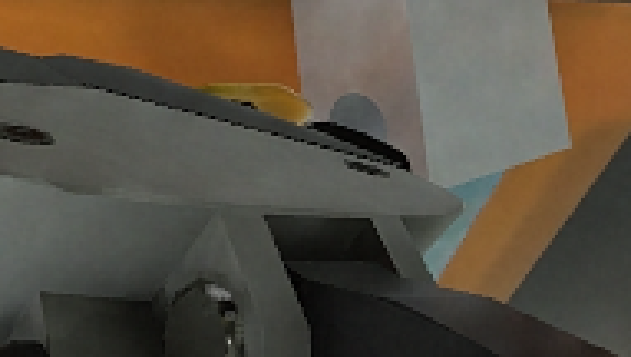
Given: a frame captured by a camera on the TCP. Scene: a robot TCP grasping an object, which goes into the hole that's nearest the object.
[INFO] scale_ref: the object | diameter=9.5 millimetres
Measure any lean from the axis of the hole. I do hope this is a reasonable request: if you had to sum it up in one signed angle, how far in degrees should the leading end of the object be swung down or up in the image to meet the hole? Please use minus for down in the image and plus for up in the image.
+6°
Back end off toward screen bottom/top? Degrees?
Toward screen top, 6°
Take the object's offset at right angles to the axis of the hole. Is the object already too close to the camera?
No
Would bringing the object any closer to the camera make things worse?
No
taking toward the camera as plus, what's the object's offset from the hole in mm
-2.7 mm
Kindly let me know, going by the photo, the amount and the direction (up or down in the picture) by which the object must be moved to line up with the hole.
Down, 4.8 mm
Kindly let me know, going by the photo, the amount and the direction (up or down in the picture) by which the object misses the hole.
Up, 4.8 mm
